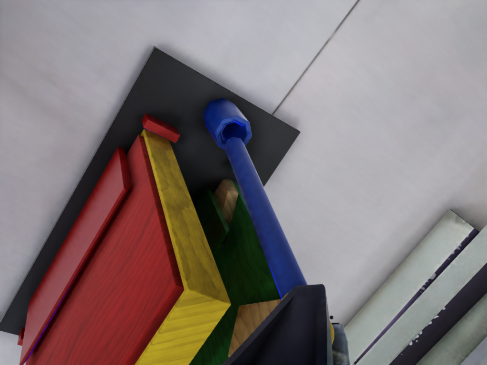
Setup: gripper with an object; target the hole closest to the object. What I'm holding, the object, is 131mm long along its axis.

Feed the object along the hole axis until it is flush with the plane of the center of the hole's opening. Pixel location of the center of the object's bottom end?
(231, 140)
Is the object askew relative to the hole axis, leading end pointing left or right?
Right
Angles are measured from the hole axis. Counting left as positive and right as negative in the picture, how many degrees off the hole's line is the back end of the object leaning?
4°
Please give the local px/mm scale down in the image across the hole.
1.9
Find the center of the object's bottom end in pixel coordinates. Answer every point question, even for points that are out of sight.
(233, 143)
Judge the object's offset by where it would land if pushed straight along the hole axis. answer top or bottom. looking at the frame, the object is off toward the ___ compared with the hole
bottom
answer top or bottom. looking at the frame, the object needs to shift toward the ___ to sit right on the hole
top
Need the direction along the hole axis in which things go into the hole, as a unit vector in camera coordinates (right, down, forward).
[-0.26, -0.43, 0.86]
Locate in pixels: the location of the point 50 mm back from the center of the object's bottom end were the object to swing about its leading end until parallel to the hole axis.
(263, 188)
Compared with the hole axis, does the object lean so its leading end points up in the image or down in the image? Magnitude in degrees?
Up, 4 deg
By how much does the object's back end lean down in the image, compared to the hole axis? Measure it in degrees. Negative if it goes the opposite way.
4
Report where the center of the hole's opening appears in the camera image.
(233, 134)
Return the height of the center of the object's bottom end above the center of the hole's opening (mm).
3.9 mm
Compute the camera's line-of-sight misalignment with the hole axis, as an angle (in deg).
25 deg
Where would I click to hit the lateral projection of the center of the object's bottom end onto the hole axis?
(235, 137)
